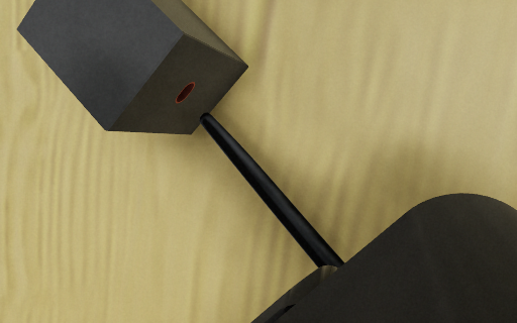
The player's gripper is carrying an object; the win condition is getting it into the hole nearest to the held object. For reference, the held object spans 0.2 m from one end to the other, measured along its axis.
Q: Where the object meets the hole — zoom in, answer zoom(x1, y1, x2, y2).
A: zoom(170, 70, 300, 200)
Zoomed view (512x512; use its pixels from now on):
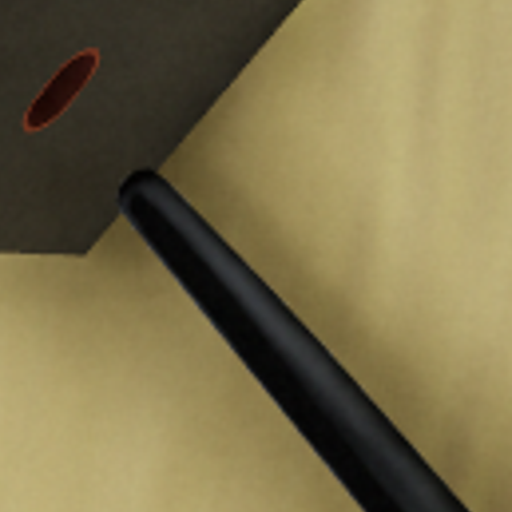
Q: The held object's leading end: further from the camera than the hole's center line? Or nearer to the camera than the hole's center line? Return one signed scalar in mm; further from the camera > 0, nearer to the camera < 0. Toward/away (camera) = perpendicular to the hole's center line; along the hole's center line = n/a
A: 8
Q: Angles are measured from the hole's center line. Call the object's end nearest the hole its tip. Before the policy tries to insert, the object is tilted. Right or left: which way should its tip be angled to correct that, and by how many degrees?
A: Left, 3 degrees
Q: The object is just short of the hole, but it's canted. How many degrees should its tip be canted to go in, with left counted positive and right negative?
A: +3°
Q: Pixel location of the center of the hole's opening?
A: [61, 90]
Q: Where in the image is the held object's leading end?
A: [127, 177]
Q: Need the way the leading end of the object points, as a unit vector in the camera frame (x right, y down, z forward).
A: [-0.63, -0.74, 0.22]
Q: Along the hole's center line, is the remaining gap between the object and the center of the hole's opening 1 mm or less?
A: no
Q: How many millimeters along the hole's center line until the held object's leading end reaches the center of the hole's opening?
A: 6 mm
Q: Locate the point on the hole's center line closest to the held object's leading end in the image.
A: [109, 141]
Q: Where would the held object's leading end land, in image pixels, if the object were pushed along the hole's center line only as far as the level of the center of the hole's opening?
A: [81, 129]
